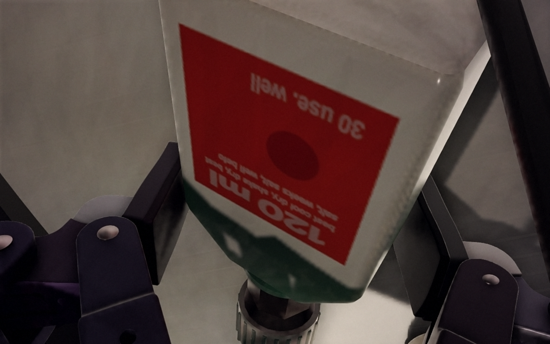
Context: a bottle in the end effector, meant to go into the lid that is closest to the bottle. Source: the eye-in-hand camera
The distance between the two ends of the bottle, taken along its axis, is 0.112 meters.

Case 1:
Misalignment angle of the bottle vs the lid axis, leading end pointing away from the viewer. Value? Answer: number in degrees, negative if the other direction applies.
+10
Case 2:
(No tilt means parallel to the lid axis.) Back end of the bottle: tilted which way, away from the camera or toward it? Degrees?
Toward the camera, 10°
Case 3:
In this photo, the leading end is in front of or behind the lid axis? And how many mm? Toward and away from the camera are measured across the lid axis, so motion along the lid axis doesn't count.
1.6 mm behind
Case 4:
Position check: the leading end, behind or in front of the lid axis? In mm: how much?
1.6 mm behind
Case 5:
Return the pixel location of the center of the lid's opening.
(279,299)
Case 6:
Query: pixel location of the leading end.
(281,286)
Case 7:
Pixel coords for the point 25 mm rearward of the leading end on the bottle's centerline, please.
(288,248)
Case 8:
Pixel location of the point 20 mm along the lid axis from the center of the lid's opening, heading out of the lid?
(284,263)
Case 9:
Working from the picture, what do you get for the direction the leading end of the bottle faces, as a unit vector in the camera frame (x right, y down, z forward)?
[-0.07, 0.68, 0.73]
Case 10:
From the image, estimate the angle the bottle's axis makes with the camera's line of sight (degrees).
28
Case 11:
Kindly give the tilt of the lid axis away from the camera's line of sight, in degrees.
36
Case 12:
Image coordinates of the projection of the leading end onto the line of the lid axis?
(281,289)
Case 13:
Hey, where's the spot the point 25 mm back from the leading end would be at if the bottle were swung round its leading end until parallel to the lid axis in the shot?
(288,238)
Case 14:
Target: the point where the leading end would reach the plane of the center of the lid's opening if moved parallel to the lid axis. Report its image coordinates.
(280,295)
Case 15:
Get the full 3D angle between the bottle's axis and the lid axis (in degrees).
10
